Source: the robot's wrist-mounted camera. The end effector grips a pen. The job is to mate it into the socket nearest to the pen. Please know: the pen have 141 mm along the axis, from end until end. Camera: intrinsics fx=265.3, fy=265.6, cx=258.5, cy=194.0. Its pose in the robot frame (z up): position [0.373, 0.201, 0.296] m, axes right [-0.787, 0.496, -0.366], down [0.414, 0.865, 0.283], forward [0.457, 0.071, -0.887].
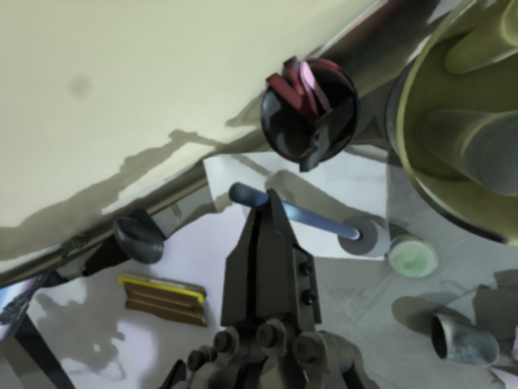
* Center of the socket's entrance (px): (356, 235)
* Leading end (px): (354, 234)
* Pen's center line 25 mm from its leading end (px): (342, 230)
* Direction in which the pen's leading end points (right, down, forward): [0.62, 0.24, 0.75]
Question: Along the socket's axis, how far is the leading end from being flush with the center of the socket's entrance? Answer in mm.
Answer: Hard to tell from this far: about 1 to 26 mm. A closer look would help.
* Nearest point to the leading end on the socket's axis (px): (354, 234)
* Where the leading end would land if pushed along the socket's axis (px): (356, 235)
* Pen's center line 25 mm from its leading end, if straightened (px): (344, 230)
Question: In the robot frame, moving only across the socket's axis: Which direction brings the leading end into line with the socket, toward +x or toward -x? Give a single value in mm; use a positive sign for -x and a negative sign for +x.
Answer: 0.0
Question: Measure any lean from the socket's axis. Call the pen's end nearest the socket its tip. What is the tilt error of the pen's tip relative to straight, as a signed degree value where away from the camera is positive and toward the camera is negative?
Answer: -3.6°
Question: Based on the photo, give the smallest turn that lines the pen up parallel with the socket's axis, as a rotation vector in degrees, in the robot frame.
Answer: [-2, -2, -2]
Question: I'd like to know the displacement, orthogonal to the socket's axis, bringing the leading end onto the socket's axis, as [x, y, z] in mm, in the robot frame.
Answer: [0.0, 0.1, 0.1]
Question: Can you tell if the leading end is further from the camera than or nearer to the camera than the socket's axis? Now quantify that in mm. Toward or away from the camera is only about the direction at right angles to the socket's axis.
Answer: 0.1 mm further
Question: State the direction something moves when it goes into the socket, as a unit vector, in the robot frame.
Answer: [0.00, 0.54, -0.84]
